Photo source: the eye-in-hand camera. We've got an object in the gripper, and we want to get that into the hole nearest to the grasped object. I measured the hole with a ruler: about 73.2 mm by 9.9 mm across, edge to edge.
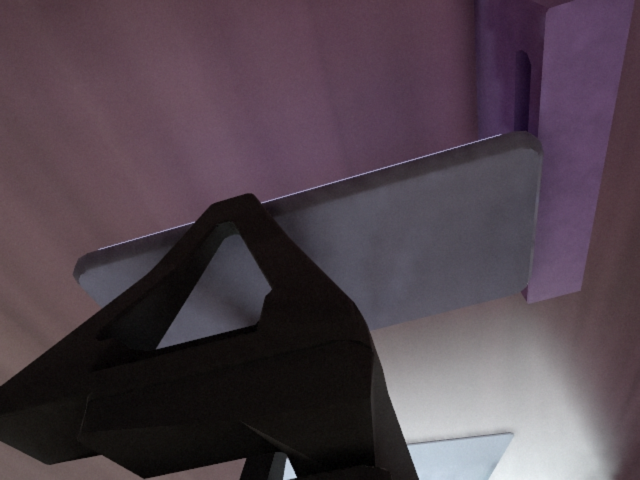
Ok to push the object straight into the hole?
Not yet. Move the object 22.3 mm up in the image and 3.3 mm away from the camera. Then push it straight in.
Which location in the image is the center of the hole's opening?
[519, 156]
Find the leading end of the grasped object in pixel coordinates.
[534, 218]
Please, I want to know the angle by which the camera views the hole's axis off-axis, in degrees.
69
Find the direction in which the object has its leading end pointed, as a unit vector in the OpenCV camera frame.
[0.96, -0.26, -0.09]
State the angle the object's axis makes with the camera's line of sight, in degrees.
69
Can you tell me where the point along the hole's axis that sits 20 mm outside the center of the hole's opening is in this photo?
[463, 172]
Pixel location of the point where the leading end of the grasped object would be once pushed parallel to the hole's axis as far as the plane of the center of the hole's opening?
[541, 217]
